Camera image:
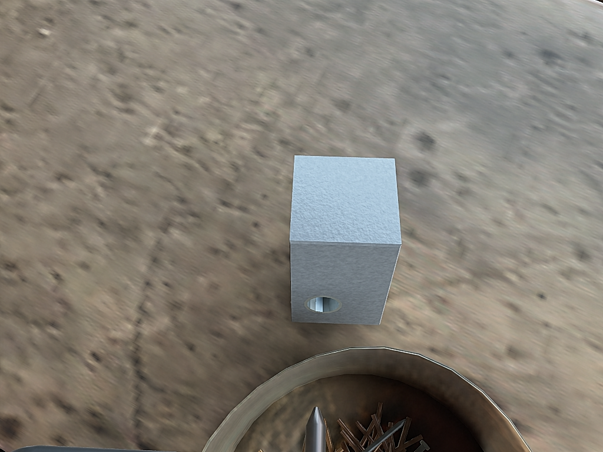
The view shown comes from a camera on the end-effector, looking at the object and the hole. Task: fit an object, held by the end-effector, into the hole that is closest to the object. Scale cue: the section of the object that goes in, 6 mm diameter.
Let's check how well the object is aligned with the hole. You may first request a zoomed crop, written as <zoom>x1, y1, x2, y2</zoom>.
<zoom>160, 142, 470, 452</zoom>
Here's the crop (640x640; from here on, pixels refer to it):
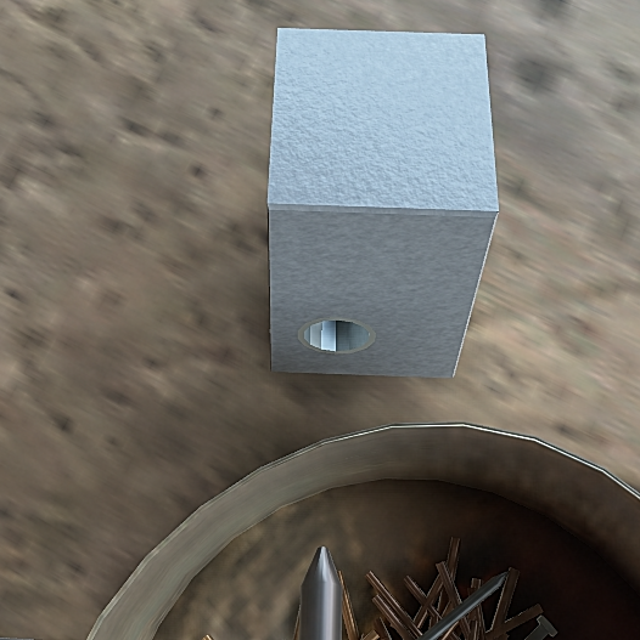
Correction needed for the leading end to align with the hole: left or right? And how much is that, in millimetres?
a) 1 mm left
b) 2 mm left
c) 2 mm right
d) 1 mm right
c
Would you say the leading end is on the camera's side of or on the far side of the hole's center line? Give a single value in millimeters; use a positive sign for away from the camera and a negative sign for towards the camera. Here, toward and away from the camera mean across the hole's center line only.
-11
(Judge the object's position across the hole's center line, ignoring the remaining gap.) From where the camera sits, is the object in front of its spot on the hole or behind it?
in front
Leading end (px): [322, 548]
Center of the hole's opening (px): [336, 336]
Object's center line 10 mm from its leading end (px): [320, 620]
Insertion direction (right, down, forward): [0.04, -0.81, 0.59]
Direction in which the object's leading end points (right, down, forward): [0.05, -0.80, 0.60]
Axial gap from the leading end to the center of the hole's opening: 40 mm
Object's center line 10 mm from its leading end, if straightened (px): [321, 620]
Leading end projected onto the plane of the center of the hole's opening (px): [328, 304]
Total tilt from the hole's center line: 1°
